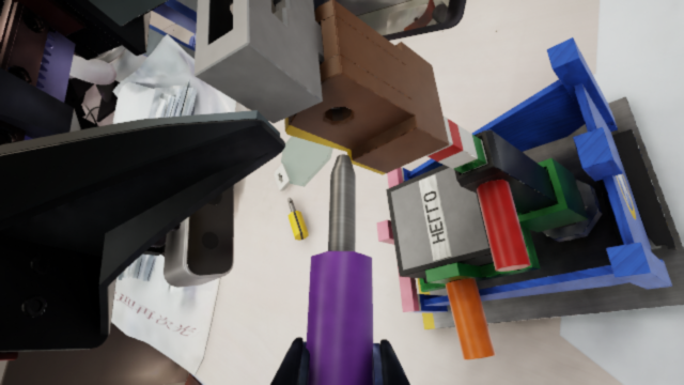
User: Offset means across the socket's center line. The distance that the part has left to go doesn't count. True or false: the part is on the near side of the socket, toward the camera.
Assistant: False
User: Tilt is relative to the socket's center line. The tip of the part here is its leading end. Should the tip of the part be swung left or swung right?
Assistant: It should be swung left.
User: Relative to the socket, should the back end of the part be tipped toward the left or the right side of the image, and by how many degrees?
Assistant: Toward the right side, 6 degrees
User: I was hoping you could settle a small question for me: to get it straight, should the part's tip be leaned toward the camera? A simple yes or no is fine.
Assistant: Yes
